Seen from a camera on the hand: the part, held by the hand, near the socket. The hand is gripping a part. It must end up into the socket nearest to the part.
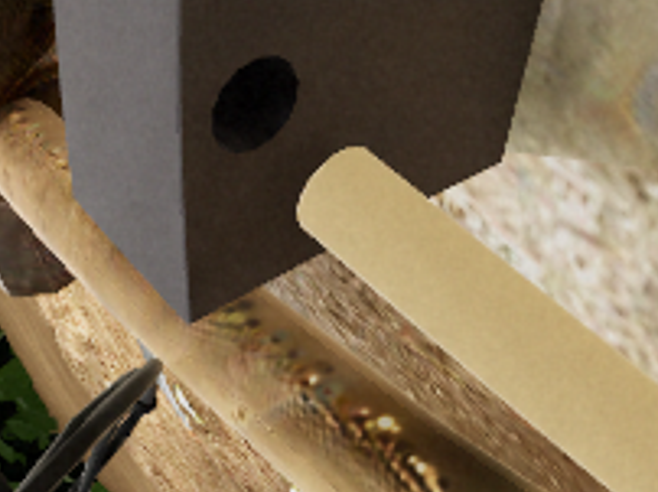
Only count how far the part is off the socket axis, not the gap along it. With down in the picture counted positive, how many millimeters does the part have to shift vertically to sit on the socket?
-2.0 mm
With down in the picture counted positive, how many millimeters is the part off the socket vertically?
2.0 mm
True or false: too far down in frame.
True
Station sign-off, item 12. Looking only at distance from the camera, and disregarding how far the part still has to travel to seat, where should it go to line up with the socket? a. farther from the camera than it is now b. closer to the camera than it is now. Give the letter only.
b
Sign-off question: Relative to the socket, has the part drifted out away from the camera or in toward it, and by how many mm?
Out away from the camera, 6.8 mm
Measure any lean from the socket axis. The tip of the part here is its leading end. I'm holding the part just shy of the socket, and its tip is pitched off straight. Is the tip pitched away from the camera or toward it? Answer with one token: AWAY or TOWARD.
TOWARD
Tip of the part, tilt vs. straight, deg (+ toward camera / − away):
13°
